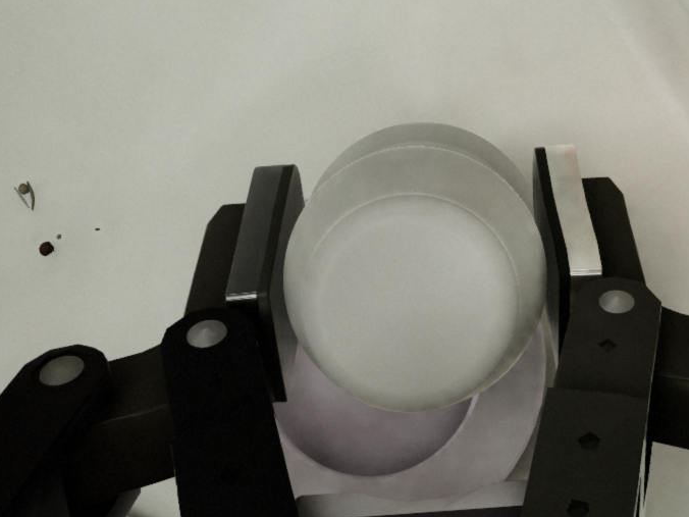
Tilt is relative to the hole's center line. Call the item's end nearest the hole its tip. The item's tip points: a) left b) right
b

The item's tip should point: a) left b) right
a

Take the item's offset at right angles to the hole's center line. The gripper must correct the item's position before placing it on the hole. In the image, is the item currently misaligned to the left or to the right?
To the right

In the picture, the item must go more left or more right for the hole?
More left

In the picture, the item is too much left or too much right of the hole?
Too much right

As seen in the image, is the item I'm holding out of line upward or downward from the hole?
upward

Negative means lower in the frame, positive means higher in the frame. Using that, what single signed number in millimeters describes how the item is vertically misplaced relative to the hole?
+20.1 mm

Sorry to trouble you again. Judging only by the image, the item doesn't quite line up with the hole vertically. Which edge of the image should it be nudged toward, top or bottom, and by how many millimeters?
Bottom, 20.1 mm

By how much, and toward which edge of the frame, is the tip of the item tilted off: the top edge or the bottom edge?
16° toward the top edge

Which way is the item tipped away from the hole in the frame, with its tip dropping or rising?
rising

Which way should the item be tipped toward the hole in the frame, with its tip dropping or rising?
dropping
